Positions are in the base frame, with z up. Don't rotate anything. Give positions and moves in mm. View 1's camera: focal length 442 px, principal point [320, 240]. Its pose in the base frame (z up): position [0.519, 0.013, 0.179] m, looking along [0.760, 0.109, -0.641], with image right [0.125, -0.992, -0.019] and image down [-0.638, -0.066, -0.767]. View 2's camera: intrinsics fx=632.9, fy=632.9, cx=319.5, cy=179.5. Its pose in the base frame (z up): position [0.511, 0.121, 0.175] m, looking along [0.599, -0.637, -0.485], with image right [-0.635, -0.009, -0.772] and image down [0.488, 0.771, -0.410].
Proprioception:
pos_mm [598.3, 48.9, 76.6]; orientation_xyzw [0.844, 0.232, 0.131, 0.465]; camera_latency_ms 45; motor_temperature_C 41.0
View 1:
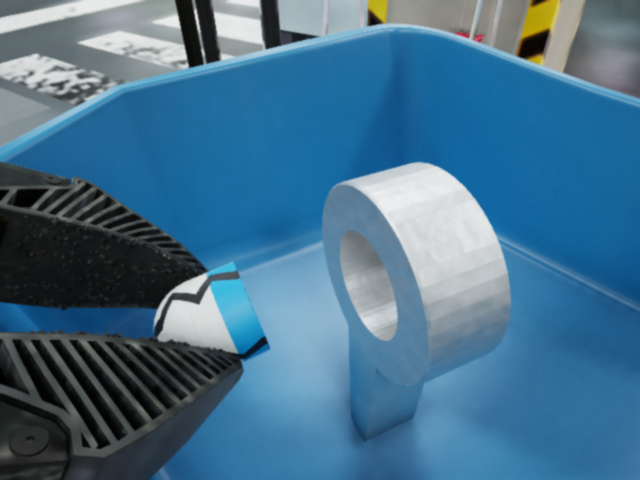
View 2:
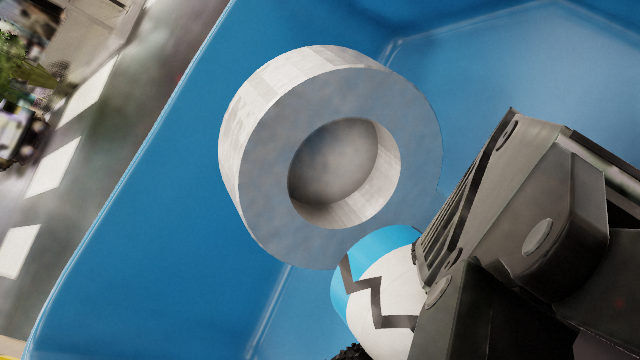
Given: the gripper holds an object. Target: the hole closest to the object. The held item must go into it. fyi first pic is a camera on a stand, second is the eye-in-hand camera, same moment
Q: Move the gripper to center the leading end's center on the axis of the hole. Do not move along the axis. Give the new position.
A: [588.9, 43.0, 81.1]
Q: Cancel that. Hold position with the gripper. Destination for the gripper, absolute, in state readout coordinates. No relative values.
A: [598.3, 48.9, 76.6]
